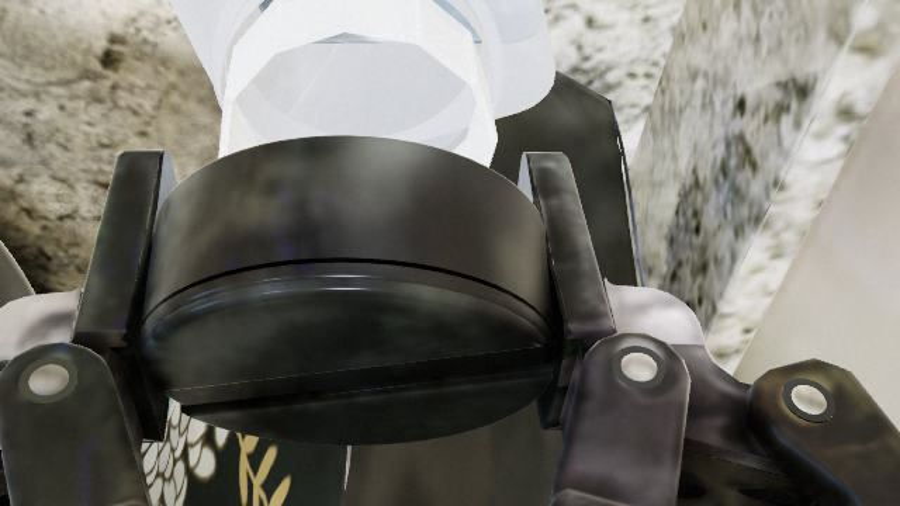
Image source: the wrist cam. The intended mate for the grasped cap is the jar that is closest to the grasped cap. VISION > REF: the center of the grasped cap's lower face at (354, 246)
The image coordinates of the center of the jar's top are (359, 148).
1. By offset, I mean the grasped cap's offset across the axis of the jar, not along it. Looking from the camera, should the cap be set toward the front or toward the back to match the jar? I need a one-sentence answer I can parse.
It should be set toward the back.
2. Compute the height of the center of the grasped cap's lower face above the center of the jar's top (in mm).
32
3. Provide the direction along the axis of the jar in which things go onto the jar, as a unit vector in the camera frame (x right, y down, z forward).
[-0.07, -0.68, 0.73]
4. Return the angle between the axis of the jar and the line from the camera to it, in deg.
37
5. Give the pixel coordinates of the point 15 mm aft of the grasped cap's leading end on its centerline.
(351, 345)
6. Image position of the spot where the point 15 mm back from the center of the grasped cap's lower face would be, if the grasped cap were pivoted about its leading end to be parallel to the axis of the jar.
(353, 325)
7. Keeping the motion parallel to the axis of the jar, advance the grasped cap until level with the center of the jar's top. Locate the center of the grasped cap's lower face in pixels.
(355, 112)
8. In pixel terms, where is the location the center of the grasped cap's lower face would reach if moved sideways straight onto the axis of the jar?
(358, 283)
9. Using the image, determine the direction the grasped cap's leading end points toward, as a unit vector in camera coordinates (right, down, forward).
[-0.03, -0.87, 0.49]
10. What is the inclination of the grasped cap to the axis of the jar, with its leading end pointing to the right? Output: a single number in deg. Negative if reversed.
1
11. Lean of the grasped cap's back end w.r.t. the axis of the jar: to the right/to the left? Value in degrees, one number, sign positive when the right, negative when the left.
-1
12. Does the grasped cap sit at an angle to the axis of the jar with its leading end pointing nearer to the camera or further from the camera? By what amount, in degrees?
18 degrees nearer
